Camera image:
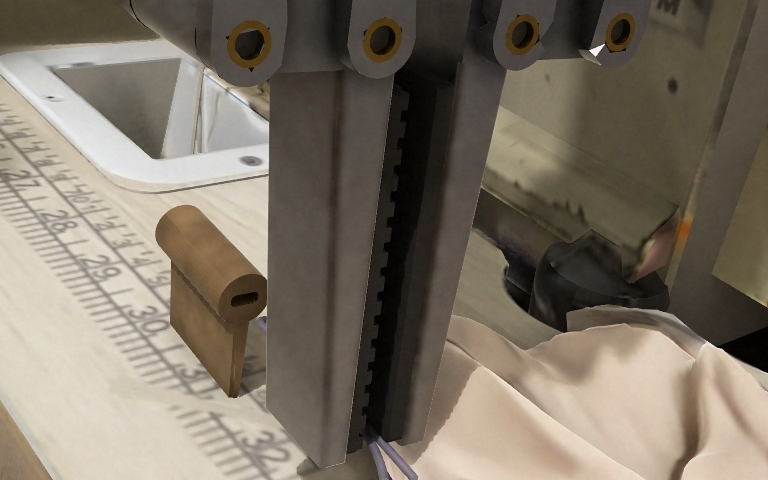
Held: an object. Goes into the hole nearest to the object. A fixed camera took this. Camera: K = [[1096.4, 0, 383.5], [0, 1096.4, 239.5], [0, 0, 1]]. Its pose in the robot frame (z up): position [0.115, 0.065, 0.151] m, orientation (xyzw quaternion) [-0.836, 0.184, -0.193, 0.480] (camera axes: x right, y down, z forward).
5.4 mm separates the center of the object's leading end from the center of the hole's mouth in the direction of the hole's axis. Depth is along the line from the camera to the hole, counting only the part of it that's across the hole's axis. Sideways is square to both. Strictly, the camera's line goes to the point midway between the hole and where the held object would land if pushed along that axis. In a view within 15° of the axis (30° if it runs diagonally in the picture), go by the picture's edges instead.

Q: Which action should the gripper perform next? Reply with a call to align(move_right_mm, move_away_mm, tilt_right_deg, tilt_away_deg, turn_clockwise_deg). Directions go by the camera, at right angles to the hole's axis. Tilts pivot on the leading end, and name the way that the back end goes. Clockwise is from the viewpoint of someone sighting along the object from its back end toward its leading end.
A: align(-0.2, -1.9, 0, -1, -8)
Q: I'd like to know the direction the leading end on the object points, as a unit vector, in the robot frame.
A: [-0.07, 1.00, 0.01]
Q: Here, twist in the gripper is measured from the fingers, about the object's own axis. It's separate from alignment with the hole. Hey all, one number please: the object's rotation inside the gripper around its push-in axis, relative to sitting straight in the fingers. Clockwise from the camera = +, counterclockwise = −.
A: 6.4°
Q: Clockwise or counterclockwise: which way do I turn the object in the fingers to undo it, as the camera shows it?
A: counterclockwise
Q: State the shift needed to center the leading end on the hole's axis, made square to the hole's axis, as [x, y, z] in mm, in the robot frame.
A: [-1.3, -0.1, 1.3]
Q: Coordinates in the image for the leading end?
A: [262, 317]
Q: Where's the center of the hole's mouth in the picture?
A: [244, 299]
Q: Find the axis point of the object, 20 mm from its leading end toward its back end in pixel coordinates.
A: [314, 374]
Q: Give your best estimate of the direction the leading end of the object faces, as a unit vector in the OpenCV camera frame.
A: [-0.55, -0.47, 0.69]
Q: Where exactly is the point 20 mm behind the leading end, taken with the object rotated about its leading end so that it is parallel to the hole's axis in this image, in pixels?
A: [314, 374]
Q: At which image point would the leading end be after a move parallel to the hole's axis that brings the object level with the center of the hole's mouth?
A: [250, 303]
